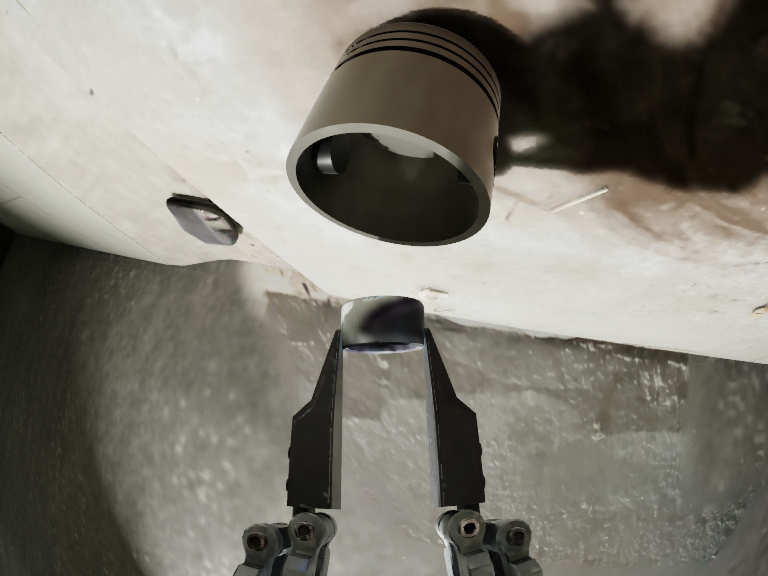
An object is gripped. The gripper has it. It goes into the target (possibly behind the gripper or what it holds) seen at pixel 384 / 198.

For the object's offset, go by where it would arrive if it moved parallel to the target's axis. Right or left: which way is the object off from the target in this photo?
It's off to the right.

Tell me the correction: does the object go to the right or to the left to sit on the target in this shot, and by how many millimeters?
To the left, 8.5 millimeters

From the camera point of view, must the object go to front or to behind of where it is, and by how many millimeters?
To front, 33.7 mm

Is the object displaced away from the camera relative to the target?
Yes

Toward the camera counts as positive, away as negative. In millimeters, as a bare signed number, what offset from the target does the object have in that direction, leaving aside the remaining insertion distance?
-33.7

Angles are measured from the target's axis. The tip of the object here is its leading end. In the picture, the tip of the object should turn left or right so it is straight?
right

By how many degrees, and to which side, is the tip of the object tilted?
15° to the left

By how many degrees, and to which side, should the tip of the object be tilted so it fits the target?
15° to the right
